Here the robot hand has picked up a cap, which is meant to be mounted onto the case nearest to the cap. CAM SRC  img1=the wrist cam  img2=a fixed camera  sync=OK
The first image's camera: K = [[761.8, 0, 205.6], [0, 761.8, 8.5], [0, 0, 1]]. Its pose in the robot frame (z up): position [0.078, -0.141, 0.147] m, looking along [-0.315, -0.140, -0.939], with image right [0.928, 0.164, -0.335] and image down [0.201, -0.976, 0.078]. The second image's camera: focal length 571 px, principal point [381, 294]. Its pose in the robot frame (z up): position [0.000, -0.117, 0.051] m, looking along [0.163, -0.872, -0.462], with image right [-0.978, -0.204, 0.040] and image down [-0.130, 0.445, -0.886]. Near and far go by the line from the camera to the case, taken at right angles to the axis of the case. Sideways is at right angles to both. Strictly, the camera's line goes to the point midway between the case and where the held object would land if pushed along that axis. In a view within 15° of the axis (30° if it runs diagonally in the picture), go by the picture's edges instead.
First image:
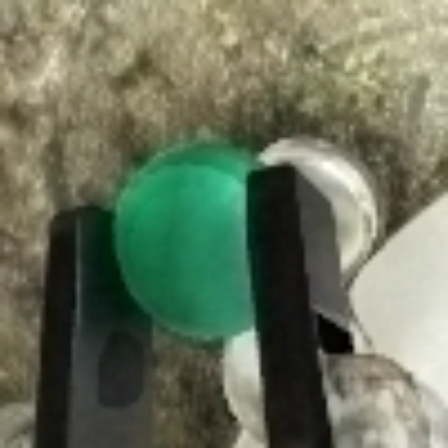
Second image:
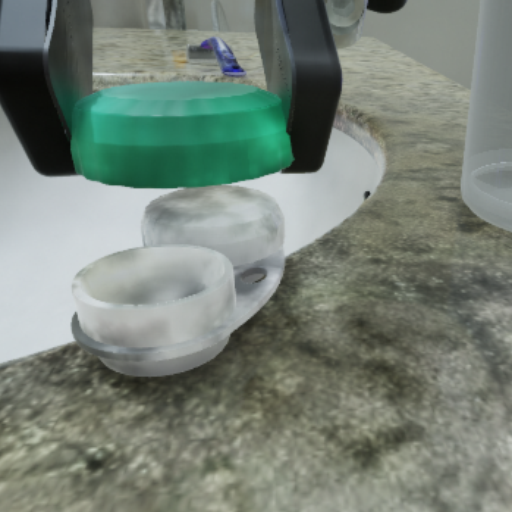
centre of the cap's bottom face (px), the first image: [213, 231]
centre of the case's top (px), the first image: [301, 223]
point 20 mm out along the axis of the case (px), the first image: [275, 264]
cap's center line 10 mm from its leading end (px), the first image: [193, 255]
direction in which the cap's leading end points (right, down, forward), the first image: [0.31, -0.10, 0.95]
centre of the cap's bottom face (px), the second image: [190, 160]
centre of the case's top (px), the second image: [155, 272]
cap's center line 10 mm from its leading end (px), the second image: [181, 91]
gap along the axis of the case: 21.8 mm
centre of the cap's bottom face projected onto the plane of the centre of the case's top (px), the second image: [205, 287]
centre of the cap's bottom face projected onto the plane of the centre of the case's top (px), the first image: [249, 192]

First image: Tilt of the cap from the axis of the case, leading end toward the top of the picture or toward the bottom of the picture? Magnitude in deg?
1° up

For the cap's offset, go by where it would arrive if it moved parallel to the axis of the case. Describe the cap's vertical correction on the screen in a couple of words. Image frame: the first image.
Move it down

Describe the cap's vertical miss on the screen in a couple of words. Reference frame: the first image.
Too far up

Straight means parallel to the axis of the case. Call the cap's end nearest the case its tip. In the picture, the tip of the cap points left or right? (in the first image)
left

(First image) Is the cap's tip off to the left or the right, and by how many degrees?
The left, 2°

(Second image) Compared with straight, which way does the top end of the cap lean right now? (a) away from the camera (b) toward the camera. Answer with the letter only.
a

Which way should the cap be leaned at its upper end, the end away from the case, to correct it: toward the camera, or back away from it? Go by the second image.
Toward the camera
